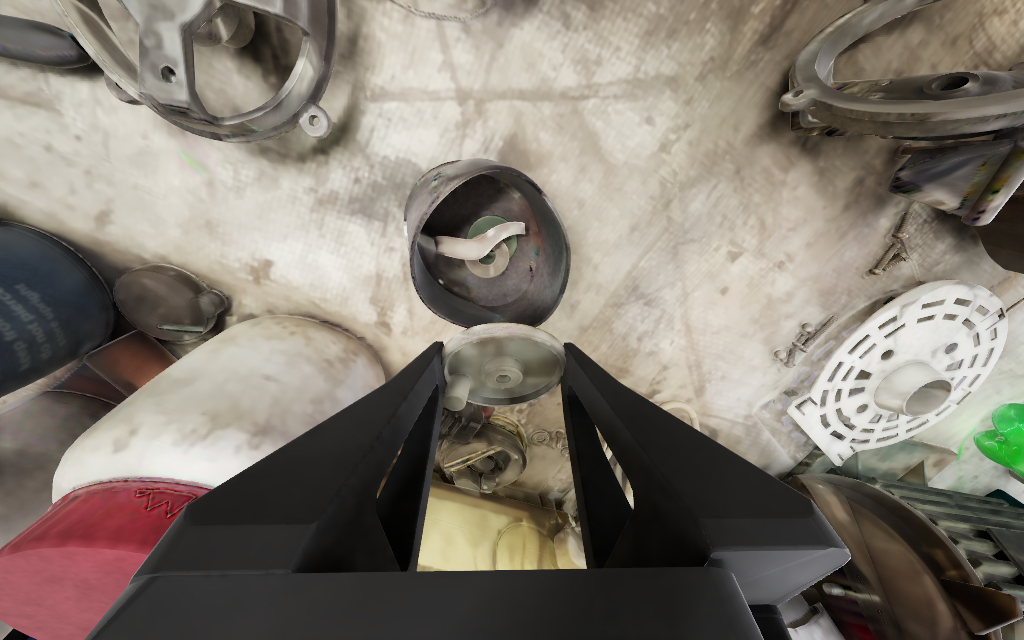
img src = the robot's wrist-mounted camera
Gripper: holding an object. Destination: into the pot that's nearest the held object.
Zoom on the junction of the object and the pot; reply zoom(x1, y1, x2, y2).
zoom(280, 100, 660, 480)
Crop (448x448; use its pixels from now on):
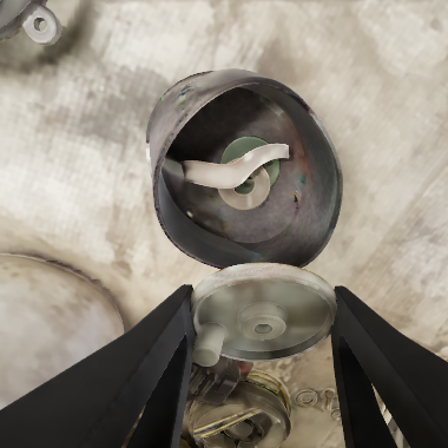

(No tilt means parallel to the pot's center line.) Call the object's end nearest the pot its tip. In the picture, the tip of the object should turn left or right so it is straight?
left

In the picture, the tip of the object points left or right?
right

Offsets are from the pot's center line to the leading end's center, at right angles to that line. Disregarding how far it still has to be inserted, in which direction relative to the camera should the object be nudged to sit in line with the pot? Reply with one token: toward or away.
toward

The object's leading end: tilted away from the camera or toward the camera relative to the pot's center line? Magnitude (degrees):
18° toward

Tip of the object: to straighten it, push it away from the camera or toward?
Away

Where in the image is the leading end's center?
[263, 308]

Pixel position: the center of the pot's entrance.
[254, 191]

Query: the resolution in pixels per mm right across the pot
2.7

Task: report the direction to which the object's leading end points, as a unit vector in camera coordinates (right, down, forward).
[-0.04, -0.72, 0.69]

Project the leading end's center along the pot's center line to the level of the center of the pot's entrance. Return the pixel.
[258, 249]

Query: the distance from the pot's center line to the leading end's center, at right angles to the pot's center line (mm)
23.8
